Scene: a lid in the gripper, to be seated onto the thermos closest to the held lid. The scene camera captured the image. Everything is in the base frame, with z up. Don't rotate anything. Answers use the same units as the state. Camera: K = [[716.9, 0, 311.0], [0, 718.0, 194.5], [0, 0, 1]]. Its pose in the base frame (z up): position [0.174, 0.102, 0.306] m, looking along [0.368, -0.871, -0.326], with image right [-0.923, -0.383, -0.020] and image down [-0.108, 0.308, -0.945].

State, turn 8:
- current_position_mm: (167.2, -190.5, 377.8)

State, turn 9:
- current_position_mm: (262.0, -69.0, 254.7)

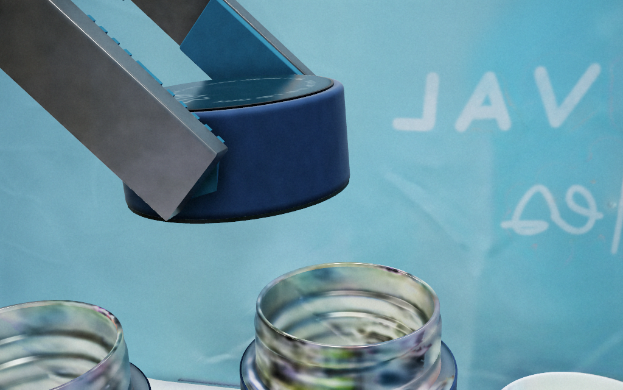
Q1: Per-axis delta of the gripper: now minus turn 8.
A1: (94.8, 121.5, -123.1)
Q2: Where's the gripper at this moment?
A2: (262.0, -69.0, 254.7)
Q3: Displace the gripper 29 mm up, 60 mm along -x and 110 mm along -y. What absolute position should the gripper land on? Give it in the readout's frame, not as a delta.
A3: (202.0, -179.0, 283.7)
